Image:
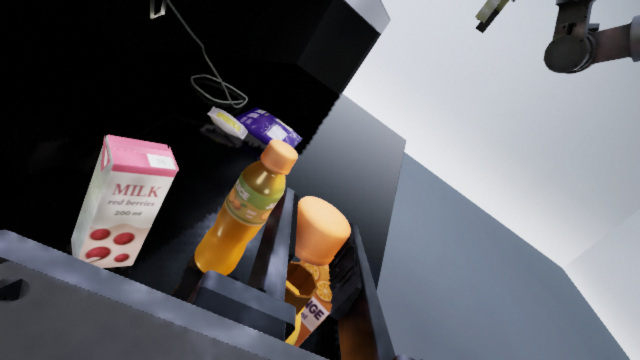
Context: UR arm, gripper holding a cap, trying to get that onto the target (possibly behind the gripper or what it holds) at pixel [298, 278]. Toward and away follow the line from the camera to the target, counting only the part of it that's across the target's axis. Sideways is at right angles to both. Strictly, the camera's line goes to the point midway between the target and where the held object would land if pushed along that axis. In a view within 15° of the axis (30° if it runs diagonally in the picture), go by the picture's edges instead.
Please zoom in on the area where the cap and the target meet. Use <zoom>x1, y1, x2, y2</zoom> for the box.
<zoom>210, 180, 370, 340</zoom>
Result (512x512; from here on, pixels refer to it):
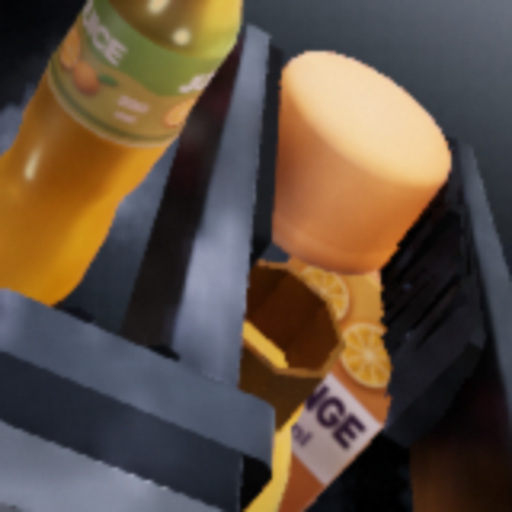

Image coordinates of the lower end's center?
(309, 199)

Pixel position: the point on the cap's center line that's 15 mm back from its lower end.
(359, 131)

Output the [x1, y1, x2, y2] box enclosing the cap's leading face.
[223, 131, 391, 275]

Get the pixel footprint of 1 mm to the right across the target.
5.8

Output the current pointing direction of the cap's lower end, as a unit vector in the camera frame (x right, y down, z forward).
[-0.52, 0.77, 0.36]

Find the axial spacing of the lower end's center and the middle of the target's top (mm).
25.8 mm

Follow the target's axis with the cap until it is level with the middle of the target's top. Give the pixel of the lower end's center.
(230, 300)

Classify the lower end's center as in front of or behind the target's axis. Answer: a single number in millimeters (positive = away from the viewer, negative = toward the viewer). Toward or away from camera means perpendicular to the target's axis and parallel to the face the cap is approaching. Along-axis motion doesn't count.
-6.2

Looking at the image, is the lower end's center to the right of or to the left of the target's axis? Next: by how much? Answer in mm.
left, 8.5 mm

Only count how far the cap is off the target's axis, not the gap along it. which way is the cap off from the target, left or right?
left
